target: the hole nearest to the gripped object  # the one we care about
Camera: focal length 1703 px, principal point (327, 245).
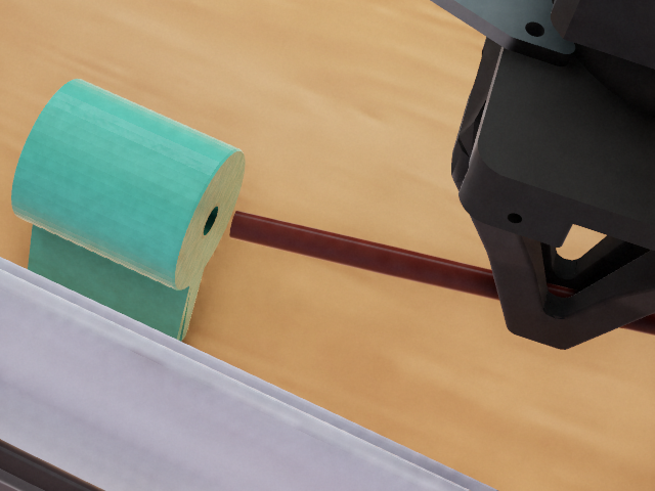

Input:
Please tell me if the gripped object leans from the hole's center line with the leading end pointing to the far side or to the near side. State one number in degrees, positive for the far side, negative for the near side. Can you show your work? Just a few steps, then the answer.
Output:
If it were straight, the gripped object would be seen about 77° from end-on
It's seen about 80° from end-on
Its tail end leans 80 - 77 = 3° to the far side, so its leading end points to the near side
Answer: -3
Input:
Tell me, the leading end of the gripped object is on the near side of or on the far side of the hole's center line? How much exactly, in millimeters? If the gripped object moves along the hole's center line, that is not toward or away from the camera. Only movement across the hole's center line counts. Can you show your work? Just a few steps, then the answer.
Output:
Leading end at (233, 224), hole at (210, 220)
Gap along the axis ≈ 6.0 mm
Pushed straight in, it lands at (210, 213)
Its miss has a component of 3.4 px to the near side
Scale that way ≈ 1.03 px/mm
Offset = 3.4 / 1.03 = 3.3 mm
Answer: 3.3 mm to the near side
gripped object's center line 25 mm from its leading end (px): (340, 249)
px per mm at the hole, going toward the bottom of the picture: 4.4
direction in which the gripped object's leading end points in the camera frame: [-0.97, -0.22, 0.12]
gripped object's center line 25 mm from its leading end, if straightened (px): (332, 269)
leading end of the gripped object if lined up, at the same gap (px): (233, 231)
